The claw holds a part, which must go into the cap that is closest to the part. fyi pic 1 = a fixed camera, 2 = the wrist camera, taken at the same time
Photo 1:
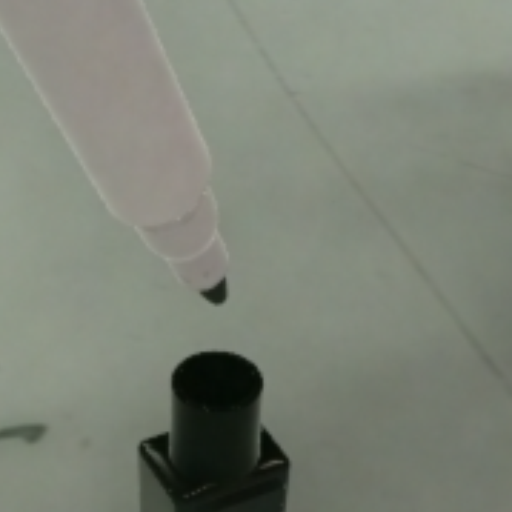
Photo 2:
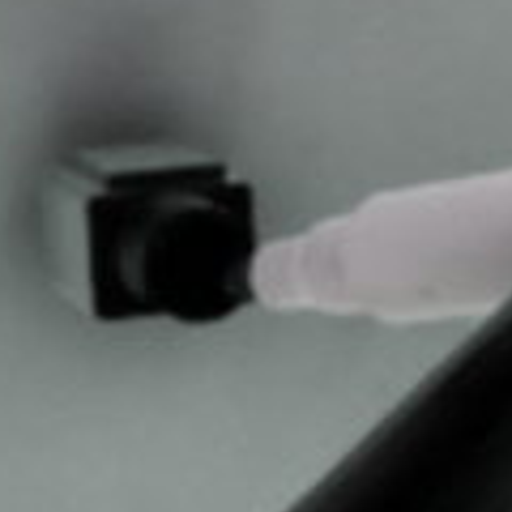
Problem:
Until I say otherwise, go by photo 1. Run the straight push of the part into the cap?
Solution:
Not yet. Tilt the part's rear end 17.0 degrees right and 21.4 degrees farther from the camera, pivoting on its leading end. Then guide it straight in.
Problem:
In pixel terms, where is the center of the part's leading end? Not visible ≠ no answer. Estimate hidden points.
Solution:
(218, 297)
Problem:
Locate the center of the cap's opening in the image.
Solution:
(217, 380)
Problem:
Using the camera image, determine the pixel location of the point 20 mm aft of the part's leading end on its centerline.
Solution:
(149, 164)
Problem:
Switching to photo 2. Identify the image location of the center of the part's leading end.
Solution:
(232, 282)
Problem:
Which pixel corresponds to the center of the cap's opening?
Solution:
(201, 265)
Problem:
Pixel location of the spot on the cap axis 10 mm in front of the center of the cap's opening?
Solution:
(230, 281)
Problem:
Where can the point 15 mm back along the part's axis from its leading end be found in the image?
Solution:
(361, 262)
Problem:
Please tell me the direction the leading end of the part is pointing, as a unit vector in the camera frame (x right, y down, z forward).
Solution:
[-0.73, 0.16, 0.66]
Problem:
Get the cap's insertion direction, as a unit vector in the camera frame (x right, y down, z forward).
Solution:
[-0.39, -0.04, 0.92]
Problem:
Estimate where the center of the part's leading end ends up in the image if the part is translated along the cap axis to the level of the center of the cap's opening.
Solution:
(203, 266)
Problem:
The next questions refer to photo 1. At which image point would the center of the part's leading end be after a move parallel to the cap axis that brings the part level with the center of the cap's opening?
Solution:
(215, 380)
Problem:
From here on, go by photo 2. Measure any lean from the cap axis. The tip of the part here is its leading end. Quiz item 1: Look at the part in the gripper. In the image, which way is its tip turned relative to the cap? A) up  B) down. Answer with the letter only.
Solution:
B
